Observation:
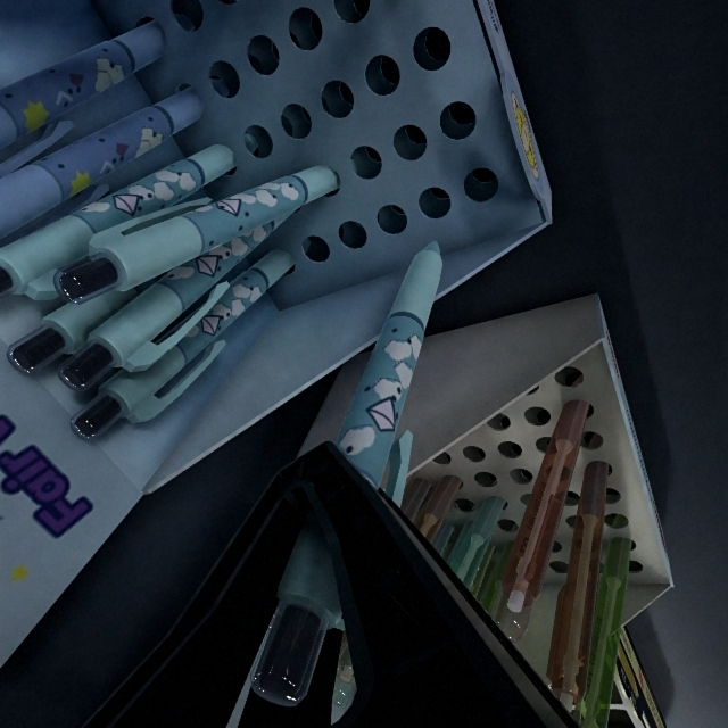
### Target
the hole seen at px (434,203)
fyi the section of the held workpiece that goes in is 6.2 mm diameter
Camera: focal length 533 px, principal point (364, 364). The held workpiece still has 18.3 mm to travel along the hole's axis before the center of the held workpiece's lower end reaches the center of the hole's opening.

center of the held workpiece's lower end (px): (434, 244)
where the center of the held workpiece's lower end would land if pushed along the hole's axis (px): (442, 222)
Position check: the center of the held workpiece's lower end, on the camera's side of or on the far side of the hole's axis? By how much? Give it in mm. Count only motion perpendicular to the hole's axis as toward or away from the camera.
far side, 6 mm
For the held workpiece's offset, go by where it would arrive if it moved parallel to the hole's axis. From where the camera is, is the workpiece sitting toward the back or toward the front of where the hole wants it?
back
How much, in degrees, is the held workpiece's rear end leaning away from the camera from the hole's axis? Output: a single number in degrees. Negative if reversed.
1
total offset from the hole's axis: 8 mm
